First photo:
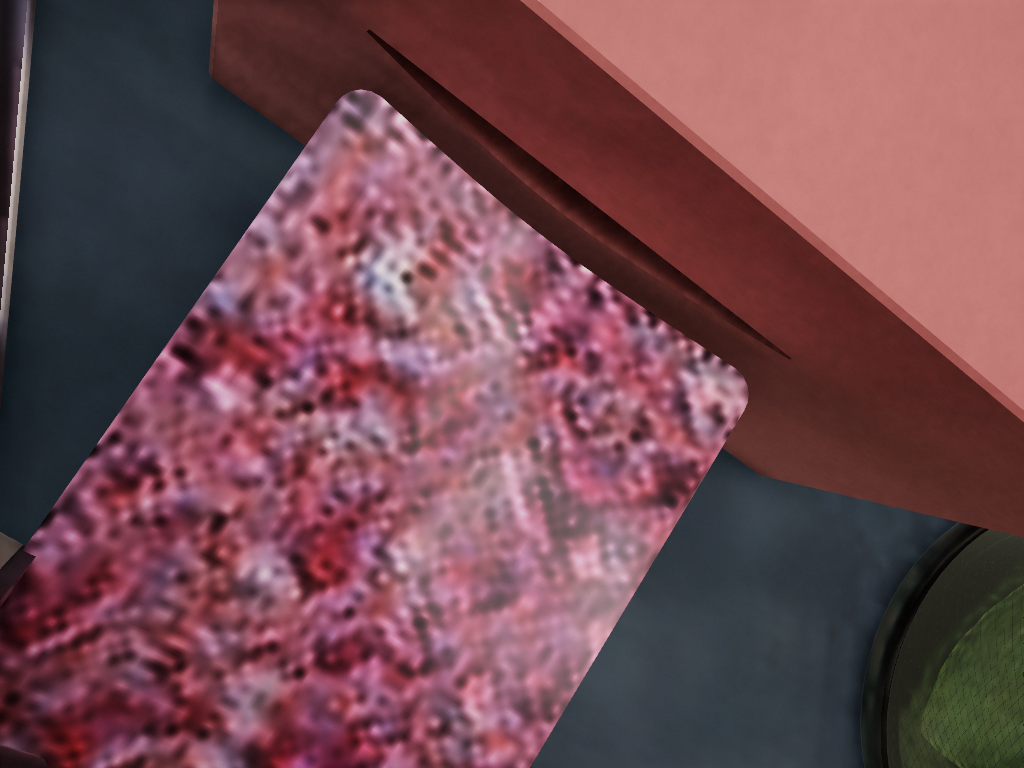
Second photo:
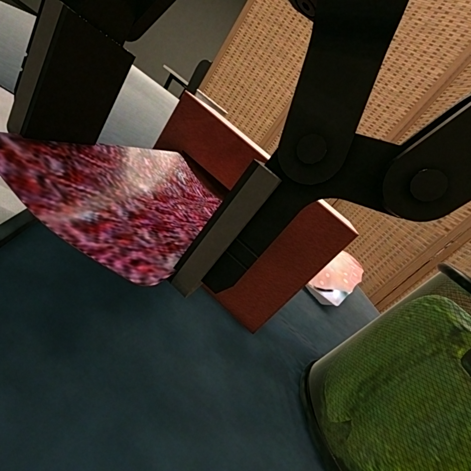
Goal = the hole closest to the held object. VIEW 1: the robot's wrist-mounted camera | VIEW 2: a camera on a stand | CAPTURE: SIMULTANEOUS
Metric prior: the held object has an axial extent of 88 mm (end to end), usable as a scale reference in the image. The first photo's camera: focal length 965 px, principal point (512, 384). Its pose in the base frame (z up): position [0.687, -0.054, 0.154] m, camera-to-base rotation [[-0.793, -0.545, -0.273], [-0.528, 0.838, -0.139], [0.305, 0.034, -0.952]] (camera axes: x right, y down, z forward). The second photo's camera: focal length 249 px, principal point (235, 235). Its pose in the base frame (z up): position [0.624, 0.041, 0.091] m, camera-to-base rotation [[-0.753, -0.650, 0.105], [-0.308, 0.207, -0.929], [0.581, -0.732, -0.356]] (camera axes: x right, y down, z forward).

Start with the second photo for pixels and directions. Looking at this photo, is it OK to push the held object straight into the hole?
Yes. It's lined up and straight, so slide it straight in.
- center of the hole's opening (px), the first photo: (582, 212)
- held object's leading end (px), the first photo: (563, 242)
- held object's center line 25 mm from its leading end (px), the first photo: (438, 435)
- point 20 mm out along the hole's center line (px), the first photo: (485, 365)
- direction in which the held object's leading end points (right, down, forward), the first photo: [0.54, -0.84, 0.11]
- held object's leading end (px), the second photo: (213, 190)
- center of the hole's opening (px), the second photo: (216, 189)
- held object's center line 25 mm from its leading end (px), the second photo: (191, 193)
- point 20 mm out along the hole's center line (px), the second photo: (200, 190)
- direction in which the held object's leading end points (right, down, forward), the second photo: [0.32, -0.23, 0.92]
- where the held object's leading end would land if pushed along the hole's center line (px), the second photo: (216, 189)
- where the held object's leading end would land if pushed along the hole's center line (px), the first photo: (581, 213)
